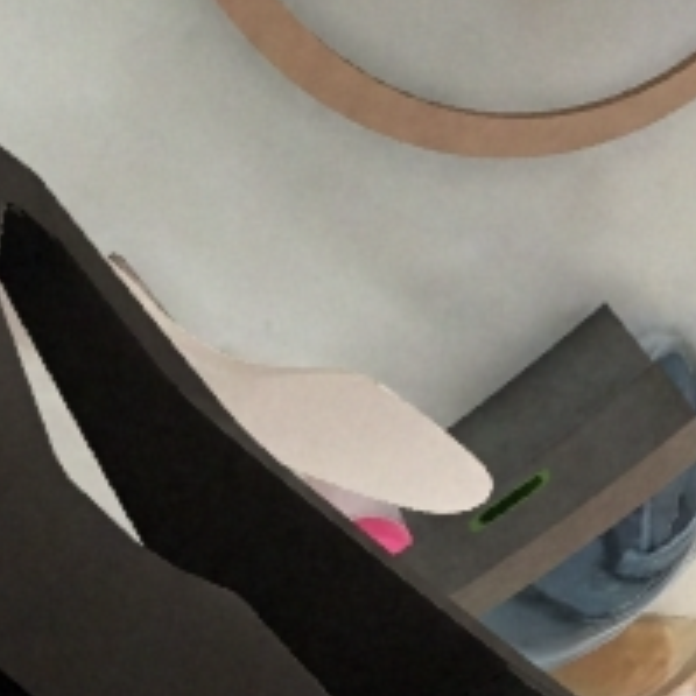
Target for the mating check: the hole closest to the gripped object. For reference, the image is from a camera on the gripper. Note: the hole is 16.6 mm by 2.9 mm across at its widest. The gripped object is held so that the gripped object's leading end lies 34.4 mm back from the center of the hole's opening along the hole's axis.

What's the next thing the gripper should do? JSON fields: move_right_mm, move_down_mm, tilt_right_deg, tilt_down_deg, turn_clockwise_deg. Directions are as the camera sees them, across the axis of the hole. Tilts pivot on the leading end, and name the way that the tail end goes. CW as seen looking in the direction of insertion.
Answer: {"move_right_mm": -2.8, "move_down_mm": -9.2, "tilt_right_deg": 1, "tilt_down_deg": -1, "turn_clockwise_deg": -5}
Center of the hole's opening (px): (509, 501)
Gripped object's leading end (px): (477, 502)
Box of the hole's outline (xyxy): [476, 475, 543, 525]
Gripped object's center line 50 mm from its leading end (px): (356, 440)
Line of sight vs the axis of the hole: 22.7°
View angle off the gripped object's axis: 23.5°
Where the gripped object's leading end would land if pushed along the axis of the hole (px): (532, 534)
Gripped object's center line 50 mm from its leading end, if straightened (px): (357, 431)
